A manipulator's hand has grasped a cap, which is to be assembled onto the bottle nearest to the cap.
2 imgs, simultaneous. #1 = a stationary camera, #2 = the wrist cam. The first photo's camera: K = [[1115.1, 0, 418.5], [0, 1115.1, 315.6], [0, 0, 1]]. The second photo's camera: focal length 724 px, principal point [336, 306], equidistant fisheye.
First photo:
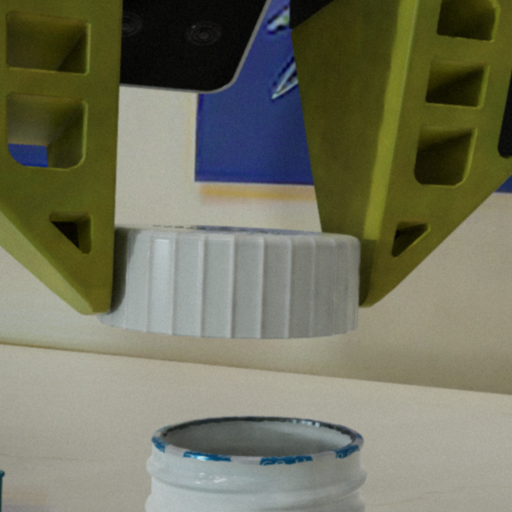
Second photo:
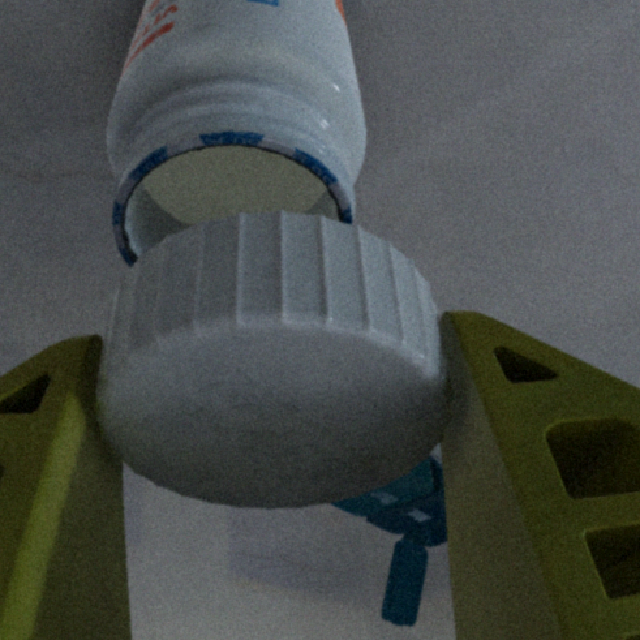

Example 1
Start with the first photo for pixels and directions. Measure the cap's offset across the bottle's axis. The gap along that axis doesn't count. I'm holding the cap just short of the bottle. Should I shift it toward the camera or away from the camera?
I should shift it away from the camera.
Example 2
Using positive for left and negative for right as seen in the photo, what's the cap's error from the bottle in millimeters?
+5 mm
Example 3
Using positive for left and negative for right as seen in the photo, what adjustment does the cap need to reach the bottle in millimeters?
-5 mm
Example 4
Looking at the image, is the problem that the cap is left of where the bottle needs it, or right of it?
It's left of it.
